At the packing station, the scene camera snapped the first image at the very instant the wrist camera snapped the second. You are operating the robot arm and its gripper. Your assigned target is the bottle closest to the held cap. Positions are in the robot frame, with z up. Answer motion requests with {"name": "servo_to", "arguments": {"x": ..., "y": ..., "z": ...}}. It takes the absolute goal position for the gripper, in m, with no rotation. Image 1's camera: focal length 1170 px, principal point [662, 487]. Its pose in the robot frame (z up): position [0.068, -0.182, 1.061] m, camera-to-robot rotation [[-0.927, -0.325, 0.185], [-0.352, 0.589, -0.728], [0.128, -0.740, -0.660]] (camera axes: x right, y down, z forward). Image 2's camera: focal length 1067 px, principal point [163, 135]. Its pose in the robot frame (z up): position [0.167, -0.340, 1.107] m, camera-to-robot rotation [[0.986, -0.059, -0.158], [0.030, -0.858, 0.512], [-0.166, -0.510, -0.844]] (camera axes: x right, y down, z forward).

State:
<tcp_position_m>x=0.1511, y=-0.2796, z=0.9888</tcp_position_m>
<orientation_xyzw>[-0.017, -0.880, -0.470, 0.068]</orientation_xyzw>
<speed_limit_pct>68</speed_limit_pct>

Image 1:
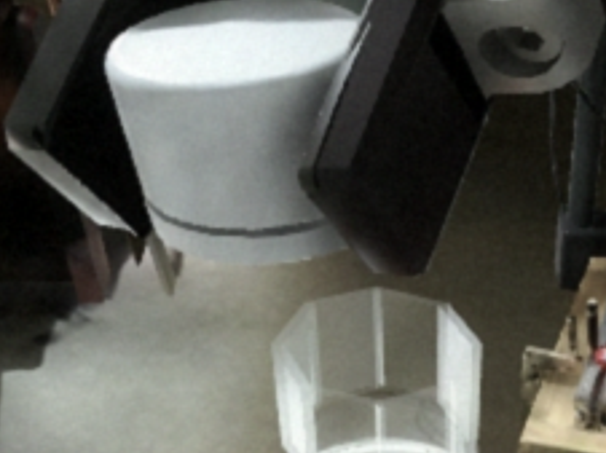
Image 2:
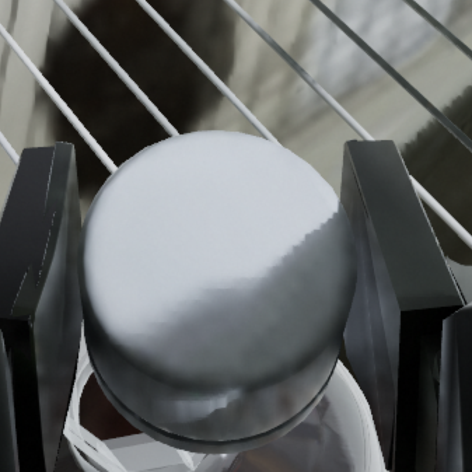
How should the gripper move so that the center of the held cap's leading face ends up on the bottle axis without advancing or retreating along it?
{"name": "servo_to", "arguments": {"x": 0.1371, "y": -0.2780, "z": 0.9888}}
